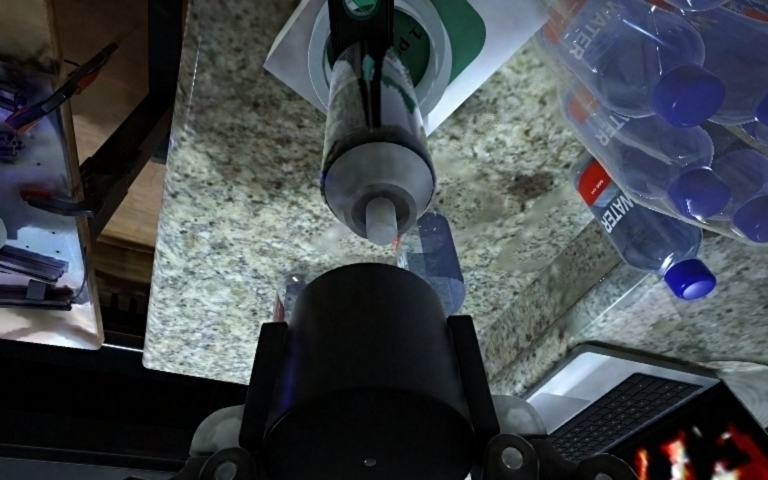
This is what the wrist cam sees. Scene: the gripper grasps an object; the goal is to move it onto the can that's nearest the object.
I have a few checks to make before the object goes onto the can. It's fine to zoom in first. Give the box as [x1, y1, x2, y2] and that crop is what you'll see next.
[120, 160, 440, 480]
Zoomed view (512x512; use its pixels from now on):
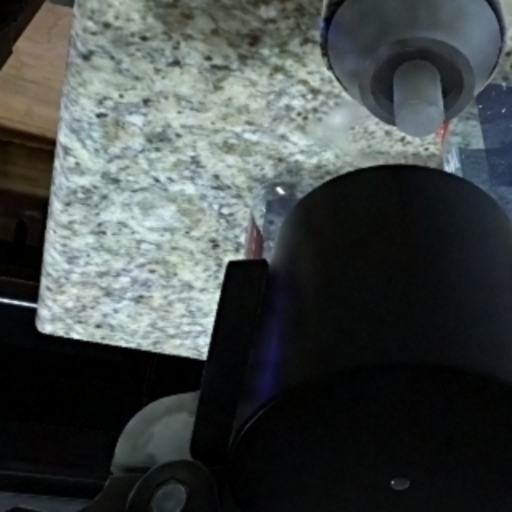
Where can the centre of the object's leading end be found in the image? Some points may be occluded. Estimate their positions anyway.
(397, 266)
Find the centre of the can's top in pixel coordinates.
(419, 121)
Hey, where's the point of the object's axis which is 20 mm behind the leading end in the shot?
(398, 340)
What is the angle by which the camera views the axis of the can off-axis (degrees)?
41
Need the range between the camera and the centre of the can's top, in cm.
16.4 cm
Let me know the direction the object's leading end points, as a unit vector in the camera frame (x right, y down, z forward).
[-0.04, -0.50, 0.86]
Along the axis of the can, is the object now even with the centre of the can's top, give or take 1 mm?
No
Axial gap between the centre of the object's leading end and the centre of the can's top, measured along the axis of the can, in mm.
36 mm
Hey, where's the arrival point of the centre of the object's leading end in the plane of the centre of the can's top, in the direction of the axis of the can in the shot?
(393, 147)
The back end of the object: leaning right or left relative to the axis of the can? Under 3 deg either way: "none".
none
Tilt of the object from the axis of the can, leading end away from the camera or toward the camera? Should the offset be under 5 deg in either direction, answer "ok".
Away
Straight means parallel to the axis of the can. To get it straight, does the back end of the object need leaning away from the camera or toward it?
Away from the camera
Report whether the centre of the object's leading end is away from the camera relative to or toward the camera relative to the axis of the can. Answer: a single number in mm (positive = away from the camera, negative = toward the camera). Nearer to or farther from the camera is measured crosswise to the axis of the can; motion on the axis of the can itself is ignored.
+8
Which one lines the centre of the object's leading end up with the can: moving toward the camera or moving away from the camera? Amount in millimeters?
8 mm toward
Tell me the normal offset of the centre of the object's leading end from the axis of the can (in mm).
10
